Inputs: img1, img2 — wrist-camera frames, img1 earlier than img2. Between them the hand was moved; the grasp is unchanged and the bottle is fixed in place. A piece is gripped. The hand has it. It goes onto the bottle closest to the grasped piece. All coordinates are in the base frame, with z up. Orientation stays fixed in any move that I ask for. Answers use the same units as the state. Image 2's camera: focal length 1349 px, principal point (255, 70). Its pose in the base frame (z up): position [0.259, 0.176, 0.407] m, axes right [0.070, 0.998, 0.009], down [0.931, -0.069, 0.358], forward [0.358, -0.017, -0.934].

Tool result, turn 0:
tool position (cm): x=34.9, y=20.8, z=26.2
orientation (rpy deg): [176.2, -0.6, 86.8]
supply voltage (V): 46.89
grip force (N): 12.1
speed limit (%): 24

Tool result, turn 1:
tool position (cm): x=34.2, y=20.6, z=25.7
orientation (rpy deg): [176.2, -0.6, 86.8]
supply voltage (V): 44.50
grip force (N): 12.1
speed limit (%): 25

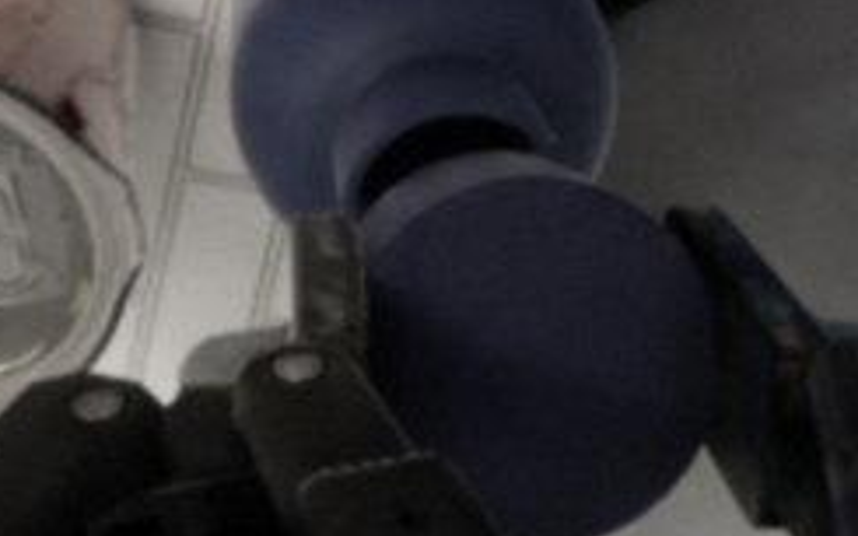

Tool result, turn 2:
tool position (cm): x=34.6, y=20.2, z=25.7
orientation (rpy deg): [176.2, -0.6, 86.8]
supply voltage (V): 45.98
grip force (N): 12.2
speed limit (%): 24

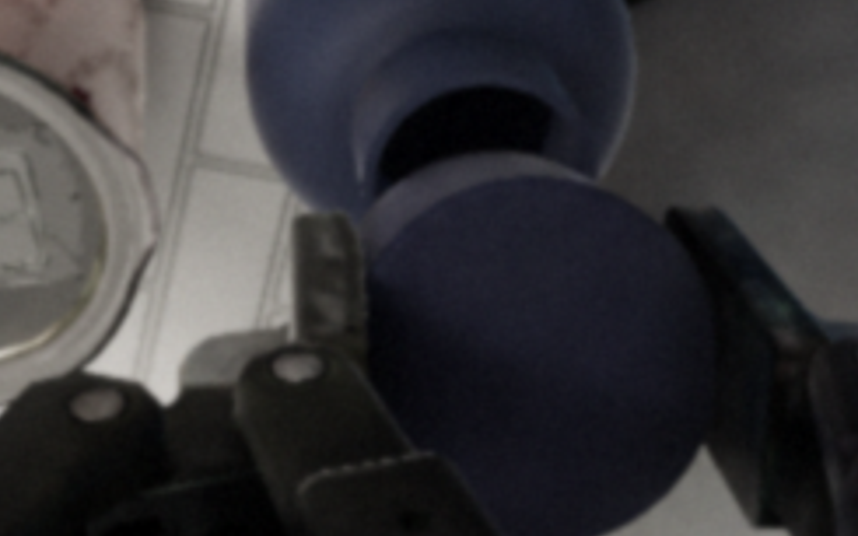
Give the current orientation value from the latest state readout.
[176.2, -0.6, 86.8]

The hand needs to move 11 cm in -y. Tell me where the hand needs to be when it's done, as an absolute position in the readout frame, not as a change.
x=34.6, y=9.2, z=25.7

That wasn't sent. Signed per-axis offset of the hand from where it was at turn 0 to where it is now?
x=-0.3, y=-0.6, z=-0.5
